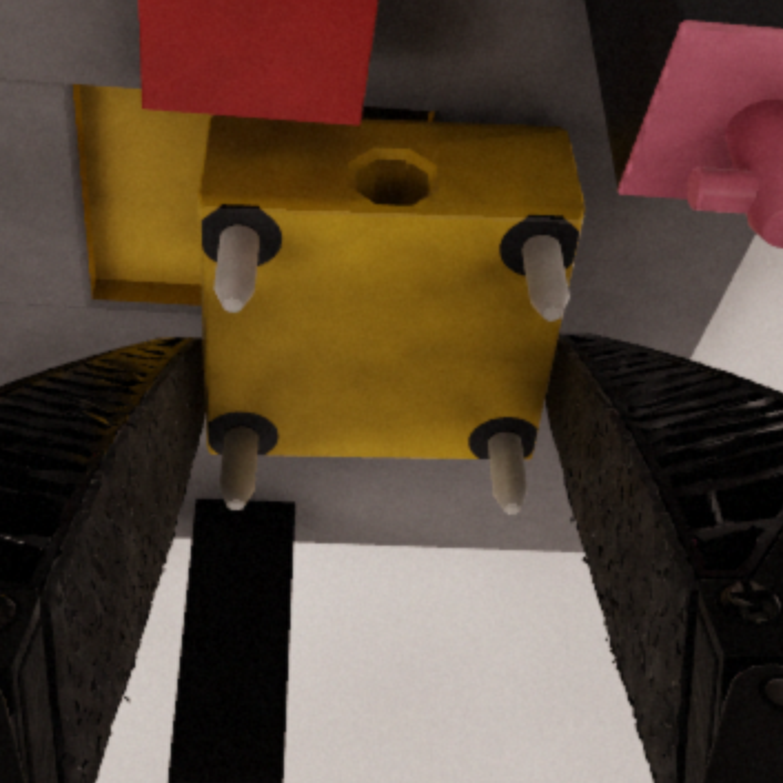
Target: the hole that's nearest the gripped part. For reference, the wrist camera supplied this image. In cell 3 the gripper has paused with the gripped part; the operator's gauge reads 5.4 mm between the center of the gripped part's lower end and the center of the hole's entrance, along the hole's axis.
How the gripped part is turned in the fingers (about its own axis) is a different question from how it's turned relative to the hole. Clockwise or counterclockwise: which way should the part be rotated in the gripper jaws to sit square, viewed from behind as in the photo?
Counterclockwise
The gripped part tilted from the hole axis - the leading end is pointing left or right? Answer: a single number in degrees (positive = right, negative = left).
0
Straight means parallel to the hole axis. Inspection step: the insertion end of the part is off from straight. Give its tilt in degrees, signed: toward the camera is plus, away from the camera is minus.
-9°
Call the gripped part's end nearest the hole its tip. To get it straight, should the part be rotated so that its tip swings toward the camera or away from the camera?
Toward the camera
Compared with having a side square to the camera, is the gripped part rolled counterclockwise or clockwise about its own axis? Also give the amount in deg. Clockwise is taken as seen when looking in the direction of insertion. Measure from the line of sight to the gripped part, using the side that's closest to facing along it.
clockwise, 5°
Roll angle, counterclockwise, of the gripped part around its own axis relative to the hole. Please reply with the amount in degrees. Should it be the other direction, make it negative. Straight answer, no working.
+3
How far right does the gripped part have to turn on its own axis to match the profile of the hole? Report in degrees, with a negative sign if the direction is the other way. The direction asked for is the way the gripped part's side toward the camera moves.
+3
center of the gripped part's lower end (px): (379, 247)
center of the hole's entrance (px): (249, 218)
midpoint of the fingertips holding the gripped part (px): (376, 352)
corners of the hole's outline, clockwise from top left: (65, 85), (440, 114), (396, 324), (87, 306)
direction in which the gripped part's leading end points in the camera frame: [-0.04, -0.62, 0.79]
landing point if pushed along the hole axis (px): (379, 217)
